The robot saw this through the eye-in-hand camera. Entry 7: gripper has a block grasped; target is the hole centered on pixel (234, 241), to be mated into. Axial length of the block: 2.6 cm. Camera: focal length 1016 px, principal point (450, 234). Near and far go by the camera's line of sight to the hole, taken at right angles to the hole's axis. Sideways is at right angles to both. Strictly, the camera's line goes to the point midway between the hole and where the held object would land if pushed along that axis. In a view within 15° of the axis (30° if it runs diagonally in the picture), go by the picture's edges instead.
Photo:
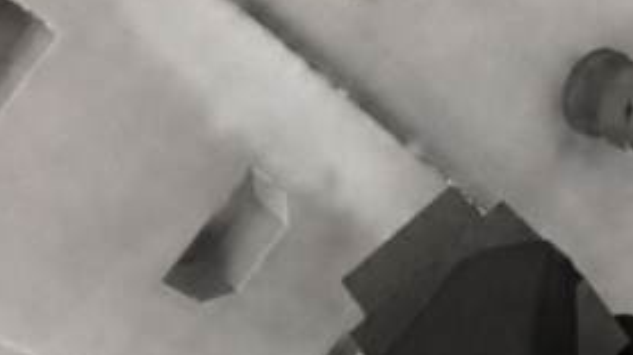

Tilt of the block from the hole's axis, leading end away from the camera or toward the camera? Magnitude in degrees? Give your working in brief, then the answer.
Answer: If it were straight, the block would be seen about 40° from end-on
It's seen about 39° from end-on
Its back end leans 40 - 39 = 1° toward the camera, so its leading end points away from the camera
=> away, 1 deg

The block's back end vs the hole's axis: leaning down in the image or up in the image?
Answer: down

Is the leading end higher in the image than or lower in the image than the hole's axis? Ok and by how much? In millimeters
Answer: higher, 13.7 mm

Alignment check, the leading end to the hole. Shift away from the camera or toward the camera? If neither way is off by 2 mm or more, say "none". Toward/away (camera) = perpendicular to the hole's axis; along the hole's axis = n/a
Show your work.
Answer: Leading end at (415, 253), hole at (234, 241)
Gap along the axis ≈ 27.9 mm
Pushed straight in, it lands at (308, 170)
Its miss has a component of 7.2 px away from the camera
Scale that way ≈ 6.39 px/mm
Offset = 7.2 / 6.39 = 1.1 mm
=> none

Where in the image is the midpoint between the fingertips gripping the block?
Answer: (549, 285)

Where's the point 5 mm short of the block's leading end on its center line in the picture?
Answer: (433, 274)

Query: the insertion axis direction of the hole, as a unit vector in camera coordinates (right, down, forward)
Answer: [-0.54, -0.38, 0.75]

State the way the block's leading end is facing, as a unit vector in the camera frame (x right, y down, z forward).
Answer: [-0.43, -0.47, 0.77]

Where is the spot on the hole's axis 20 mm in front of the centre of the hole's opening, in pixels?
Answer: (298, 307)

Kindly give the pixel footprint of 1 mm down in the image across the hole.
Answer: 7.6
